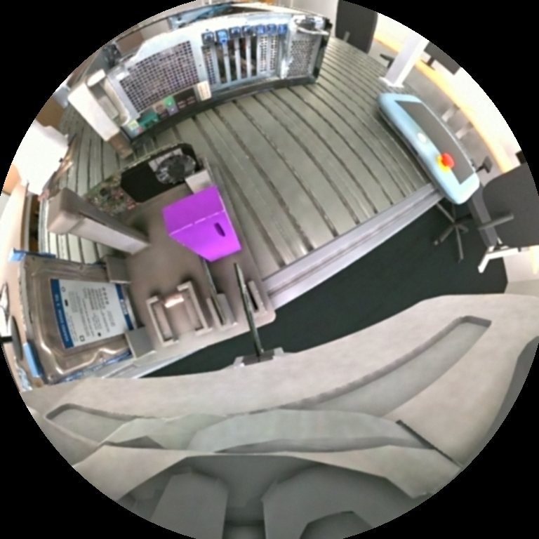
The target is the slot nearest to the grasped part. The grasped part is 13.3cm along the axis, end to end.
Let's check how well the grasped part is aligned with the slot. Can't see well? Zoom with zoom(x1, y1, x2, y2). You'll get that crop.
zoom(140, 180, 320, 360)
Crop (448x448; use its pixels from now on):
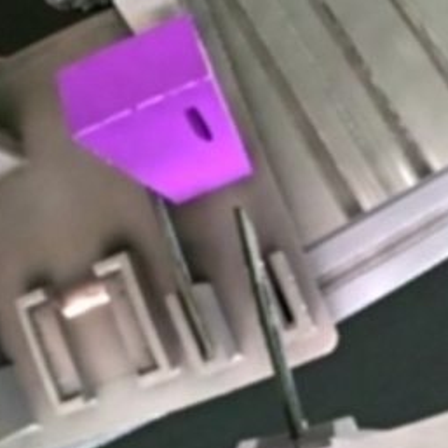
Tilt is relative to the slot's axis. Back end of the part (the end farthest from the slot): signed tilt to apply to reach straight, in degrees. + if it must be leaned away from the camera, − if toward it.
2°
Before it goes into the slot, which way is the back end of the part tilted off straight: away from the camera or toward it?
The back end is tilted 2° toward the camera.
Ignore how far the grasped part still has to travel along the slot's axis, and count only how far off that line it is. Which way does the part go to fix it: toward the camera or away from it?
Away from the camera, 3.1 mm.
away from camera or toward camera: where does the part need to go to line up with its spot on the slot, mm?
away from camera, 3.1 mm
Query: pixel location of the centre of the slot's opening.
[199, 127]
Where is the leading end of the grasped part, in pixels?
[243, 216]
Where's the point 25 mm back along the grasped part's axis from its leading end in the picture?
[264, 304]
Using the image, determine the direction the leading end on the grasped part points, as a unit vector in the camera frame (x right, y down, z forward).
[-0.25, -0.96, 0.13]
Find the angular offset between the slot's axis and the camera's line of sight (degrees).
69
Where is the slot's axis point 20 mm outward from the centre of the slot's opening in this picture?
[221, 187]
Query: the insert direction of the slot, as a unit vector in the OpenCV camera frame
[-0.38, -0.92, 0.08]
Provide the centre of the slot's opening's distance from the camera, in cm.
14.5 cm
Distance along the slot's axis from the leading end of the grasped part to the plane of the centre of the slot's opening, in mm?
30.7 mm
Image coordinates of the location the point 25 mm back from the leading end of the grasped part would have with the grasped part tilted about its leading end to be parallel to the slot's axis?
[277, 300]
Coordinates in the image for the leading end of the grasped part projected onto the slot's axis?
[235, 221]
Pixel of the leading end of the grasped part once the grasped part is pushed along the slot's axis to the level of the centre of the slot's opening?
[207, 120]
